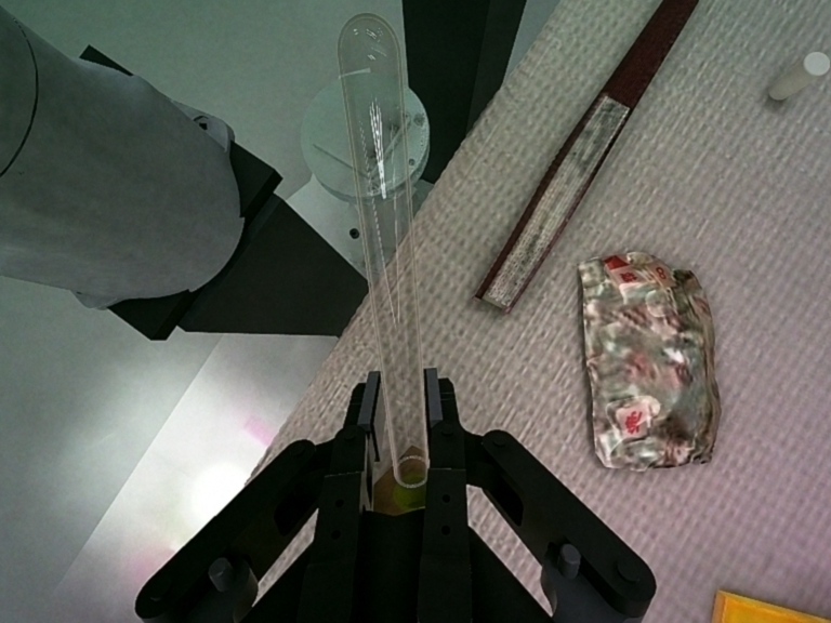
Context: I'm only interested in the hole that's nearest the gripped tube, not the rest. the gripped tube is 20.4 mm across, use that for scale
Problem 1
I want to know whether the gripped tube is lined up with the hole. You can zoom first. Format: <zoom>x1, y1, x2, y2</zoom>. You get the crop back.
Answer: <zoom>310, 330, 510, 530</zoom>
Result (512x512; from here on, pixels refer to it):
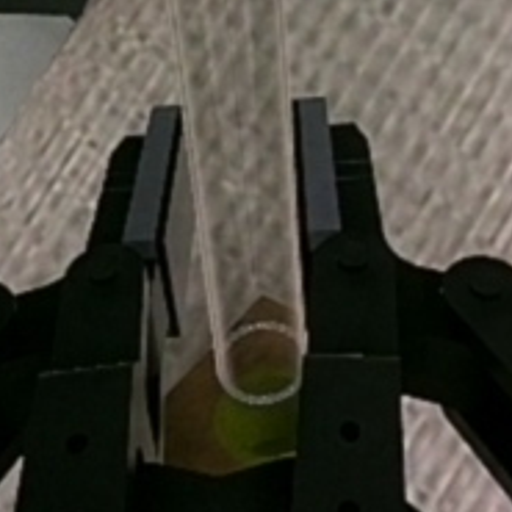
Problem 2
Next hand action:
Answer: Tilt the gripped tube's back end 4° away from the camera, pivoting on its leading end. Shift the gripped tube 1 mm right and 2 mm away from the camera. Then guide it straight in.
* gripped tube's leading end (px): (263, 362)
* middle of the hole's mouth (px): (272, 414)
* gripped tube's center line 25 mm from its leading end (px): (254, 279)
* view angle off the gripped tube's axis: 39°
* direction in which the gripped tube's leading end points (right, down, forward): [0.07, 0.89, 0.45]
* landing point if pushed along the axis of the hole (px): (269, 422)
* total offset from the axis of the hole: 2 mm
